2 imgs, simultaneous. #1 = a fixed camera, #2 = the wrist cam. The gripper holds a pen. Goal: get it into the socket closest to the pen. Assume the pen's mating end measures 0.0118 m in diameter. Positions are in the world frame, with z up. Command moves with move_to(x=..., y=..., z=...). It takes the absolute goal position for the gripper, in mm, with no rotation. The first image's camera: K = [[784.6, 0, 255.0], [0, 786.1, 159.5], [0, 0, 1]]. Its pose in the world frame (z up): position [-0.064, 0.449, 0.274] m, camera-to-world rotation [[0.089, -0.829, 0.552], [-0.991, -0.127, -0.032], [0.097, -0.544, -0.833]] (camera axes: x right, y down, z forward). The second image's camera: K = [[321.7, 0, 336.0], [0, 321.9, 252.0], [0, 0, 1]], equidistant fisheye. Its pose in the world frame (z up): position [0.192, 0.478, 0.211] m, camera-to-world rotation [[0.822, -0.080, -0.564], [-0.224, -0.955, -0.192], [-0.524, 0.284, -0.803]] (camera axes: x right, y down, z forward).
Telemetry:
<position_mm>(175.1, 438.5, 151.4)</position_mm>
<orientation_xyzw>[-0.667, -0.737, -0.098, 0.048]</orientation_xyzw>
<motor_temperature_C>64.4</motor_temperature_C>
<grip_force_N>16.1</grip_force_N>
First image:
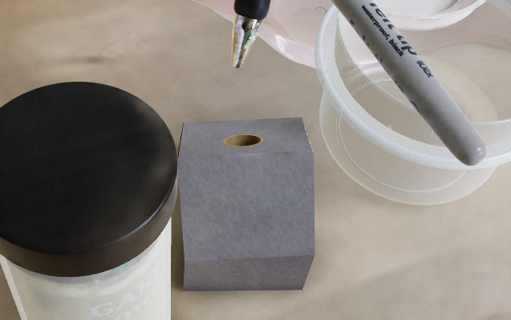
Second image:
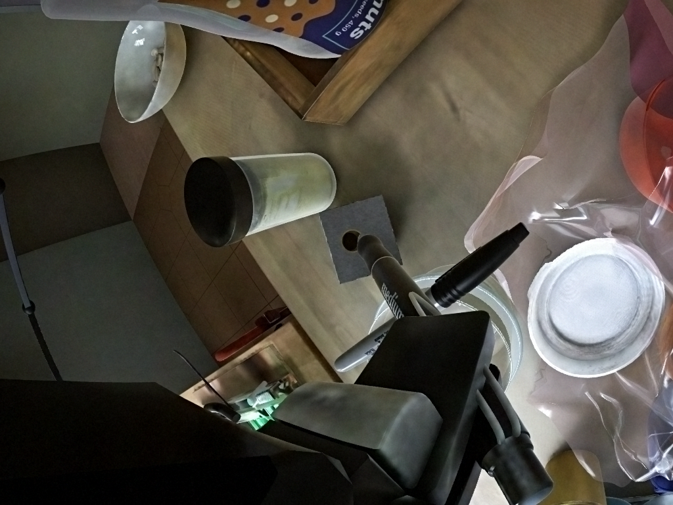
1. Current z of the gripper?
151.4 mm
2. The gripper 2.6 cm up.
move_to(x=175.1, y=438.5, z=177.4)
